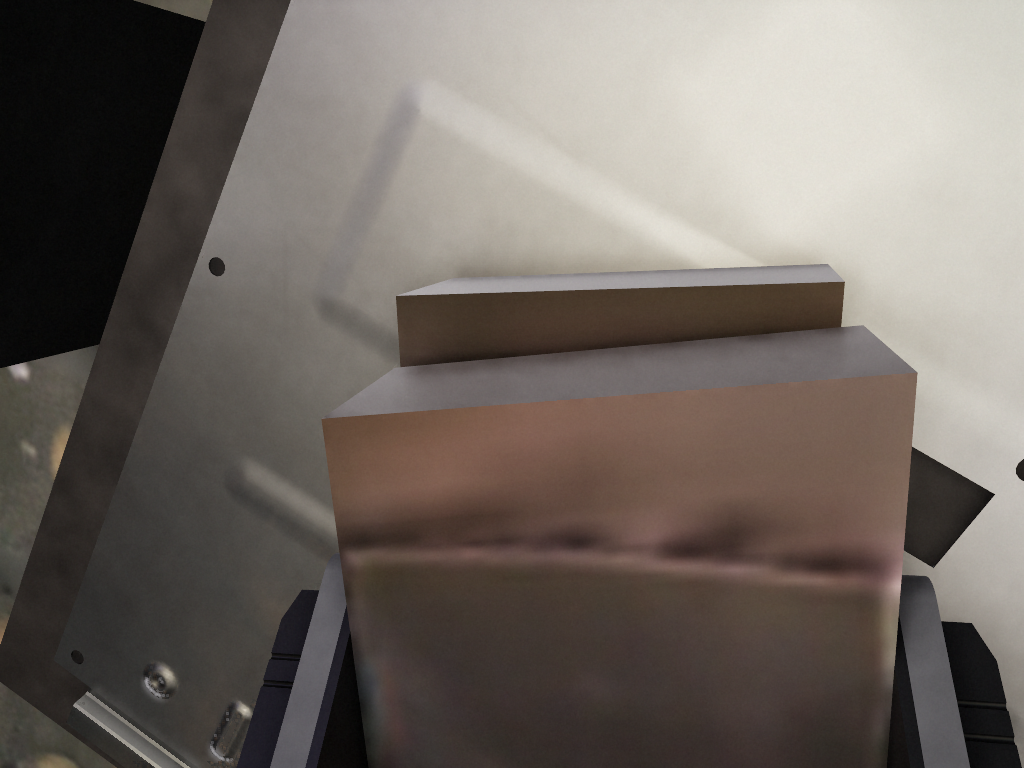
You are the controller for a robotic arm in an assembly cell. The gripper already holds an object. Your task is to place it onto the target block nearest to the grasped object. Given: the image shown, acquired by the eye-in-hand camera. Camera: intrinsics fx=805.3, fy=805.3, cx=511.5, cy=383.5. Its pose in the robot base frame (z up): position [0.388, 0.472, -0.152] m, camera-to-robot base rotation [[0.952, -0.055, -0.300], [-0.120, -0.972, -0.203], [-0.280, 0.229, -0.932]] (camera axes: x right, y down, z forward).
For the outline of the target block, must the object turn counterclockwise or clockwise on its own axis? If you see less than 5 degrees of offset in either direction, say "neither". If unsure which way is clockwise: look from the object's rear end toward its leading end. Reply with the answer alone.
neither

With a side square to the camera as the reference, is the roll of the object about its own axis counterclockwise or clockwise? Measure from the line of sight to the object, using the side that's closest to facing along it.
Counterclockwise

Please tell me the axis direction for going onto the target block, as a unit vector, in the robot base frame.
[0.00, 0.00, -1.00]

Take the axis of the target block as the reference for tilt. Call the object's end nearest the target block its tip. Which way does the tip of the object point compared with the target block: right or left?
Left

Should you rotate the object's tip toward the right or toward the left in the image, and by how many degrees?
Toward the right, 5°

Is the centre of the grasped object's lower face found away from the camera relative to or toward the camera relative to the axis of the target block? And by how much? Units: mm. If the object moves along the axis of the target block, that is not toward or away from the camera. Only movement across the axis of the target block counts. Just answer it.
Toward, 7.0 mm

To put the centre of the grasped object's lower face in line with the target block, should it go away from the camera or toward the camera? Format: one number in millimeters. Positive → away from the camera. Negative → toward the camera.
7.0

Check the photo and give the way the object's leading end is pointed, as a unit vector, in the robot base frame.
[-0.08, 0.03, -1.00]

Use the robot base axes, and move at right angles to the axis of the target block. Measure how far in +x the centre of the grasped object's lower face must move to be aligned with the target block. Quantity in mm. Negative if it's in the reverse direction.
-4.5

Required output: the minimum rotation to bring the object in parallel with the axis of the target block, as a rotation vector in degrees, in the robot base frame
[-2, -4, 0]

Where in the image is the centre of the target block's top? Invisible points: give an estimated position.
[603, 596]

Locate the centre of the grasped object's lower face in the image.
[619, 585]

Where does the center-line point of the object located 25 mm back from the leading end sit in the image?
[606, 669]

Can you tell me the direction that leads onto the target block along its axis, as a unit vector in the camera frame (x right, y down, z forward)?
[0.28, -0.23, 0.93]

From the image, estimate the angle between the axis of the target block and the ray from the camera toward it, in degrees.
30 degrees

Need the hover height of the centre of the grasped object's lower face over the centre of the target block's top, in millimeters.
6.4 mm

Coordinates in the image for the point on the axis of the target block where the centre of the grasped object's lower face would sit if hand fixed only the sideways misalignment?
[596, 613]

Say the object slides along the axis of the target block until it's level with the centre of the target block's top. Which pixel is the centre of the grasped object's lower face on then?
[624, 568]

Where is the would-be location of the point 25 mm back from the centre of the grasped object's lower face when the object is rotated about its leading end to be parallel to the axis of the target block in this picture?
[592, 664]
